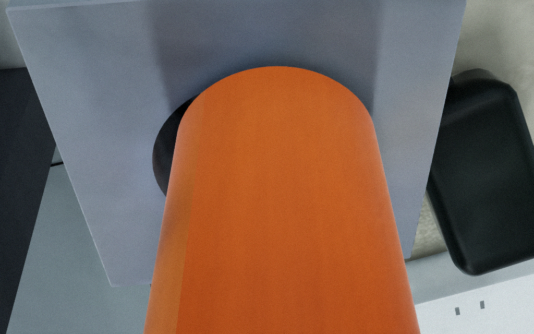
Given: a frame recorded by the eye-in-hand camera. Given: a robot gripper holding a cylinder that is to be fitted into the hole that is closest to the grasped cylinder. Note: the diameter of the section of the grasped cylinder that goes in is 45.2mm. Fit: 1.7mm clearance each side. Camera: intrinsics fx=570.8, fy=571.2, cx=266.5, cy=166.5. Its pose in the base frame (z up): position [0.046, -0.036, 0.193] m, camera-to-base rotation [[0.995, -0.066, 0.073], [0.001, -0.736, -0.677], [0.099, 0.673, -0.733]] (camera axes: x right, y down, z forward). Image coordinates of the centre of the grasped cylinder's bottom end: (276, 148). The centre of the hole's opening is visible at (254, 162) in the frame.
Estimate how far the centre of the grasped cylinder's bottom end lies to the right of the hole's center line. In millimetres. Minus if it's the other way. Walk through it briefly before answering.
Leading end at (276, 148), hole at (254, 162)
Gap along the axis ≈ 4.6 mm
Pushed straight in, it lands at (273, 135)
Its miss has a component of 22.6 px right
Scale that way ≈ 4.17 px/mm
Offset = 22.6 / 4.17 = 5.4 mm
Answer: 5.4

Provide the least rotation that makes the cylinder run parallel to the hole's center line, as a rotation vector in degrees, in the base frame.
[-1, 5, 0]

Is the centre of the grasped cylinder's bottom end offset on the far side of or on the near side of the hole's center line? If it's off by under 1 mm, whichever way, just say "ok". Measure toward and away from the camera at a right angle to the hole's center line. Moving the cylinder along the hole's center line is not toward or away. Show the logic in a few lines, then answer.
Leading end at (276, 148), hole at (254, 162)
Gap along the axis ≈ 4.6 mm
Pushed straight in, it lands at (273, 135)
Its miss has a component of 23.9 px to the near side
Scale that way ≈ 3.14 px/mm
Offset = 23.9 / 3.14 = 7.6 mm
Answer: Near side

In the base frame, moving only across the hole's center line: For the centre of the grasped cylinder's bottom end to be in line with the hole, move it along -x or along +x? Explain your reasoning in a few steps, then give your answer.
Move right ≈ -5.4 mm, along [0.99, 0.11, 0.00]
Move to the far side ≈ 7.6 mm, along [0.11, -0.99, 0.00]
x: -5.4 × 0.99 + 7.6 × 0.11 = -4.5 mm
Answer: -x

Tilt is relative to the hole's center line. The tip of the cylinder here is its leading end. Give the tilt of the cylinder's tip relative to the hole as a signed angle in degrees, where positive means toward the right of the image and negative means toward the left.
+5°
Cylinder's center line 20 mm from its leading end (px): (277, 212)
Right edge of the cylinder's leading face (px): (375, 139)
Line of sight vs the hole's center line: 42°
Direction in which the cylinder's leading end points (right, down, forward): [-0.01, -0.68, 0.73]
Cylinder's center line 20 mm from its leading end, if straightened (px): (286, 211)
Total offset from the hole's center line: 9.3 mm
